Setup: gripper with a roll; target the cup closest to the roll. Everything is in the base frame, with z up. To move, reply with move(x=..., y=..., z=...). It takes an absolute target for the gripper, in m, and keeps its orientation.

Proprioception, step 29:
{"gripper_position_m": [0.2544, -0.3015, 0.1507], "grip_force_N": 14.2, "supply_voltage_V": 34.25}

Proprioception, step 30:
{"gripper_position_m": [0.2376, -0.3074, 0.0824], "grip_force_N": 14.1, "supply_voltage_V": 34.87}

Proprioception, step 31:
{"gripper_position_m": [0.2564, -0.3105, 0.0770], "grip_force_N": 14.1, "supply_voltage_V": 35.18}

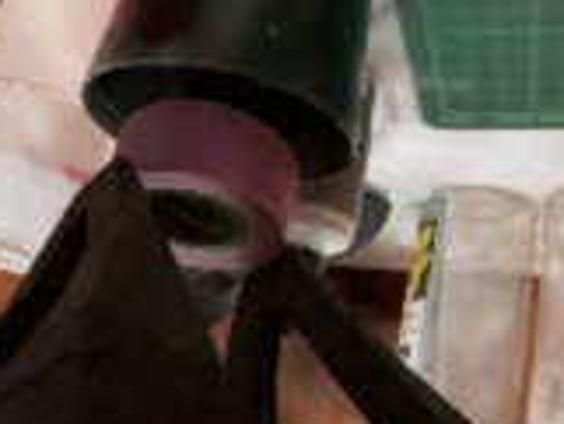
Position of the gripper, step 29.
[0.2544, -0.3015, 0.1507]
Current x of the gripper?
0.2564
